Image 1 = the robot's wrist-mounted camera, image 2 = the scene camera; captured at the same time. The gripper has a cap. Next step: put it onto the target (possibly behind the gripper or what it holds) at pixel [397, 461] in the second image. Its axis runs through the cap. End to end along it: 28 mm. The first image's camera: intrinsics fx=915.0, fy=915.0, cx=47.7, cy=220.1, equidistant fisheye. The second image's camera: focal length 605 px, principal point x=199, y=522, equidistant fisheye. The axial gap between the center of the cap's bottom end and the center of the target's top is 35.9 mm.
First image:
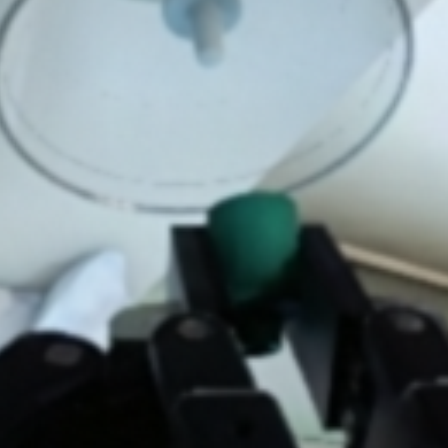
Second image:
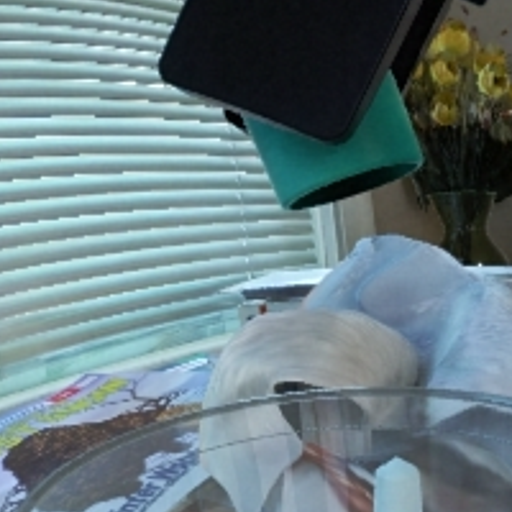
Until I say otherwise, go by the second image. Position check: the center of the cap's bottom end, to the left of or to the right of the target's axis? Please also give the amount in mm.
2.7 mm left
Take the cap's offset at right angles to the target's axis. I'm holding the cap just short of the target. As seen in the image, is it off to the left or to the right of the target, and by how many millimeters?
To the left, 2.7 mm
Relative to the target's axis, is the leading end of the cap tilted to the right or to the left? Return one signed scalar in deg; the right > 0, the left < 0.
13
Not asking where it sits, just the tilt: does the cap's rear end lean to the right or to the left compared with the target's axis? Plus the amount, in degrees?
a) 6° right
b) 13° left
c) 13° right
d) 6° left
b
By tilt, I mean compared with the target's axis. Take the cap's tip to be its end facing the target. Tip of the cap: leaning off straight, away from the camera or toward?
Toward
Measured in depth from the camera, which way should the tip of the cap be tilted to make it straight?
Away from the camera
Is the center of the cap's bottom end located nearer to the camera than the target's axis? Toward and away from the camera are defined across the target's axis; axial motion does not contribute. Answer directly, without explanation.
yes
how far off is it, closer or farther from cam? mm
closer, 3.1 mm
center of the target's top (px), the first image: x=211, y=63
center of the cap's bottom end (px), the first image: x=250, y=208
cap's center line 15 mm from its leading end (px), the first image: x=253, y=284
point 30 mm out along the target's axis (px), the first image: x=231, y=175
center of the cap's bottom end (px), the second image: x=353, y=188
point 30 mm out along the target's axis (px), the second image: x=381, y=235
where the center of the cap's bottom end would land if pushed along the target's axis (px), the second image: x=377, y=469
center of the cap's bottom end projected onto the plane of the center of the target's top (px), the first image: x=225, y=71
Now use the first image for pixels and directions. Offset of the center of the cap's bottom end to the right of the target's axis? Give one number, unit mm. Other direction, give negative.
2.6
